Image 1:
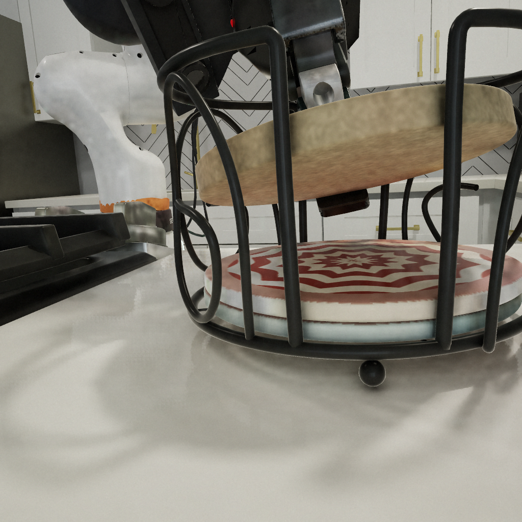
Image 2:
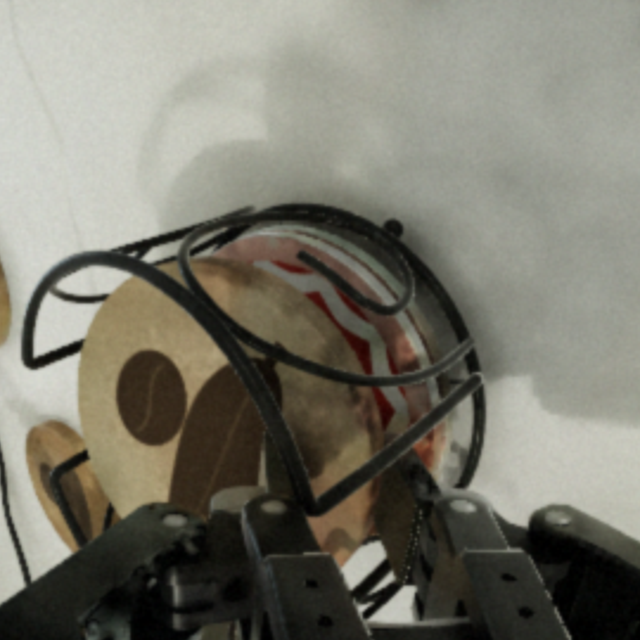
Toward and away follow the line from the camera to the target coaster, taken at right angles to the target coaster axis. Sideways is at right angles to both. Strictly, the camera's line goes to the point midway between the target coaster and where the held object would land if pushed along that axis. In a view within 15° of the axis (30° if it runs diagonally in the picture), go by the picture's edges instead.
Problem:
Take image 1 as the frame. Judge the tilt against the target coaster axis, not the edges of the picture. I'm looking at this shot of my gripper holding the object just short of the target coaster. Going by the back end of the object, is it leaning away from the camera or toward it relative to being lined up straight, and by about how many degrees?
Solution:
Away from the camera, 9°

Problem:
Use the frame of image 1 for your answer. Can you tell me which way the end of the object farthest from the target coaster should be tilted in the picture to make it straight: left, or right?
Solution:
Right

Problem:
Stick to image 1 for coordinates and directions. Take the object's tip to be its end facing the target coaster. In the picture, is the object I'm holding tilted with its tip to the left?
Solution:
No

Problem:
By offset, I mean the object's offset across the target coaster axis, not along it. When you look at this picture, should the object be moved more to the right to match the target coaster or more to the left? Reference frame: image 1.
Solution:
right

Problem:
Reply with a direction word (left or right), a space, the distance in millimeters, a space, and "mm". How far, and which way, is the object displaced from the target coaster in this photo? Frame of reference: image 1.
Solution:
left 1 mm

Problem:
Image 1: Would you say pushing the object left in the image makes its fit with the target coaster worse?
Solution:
Yes
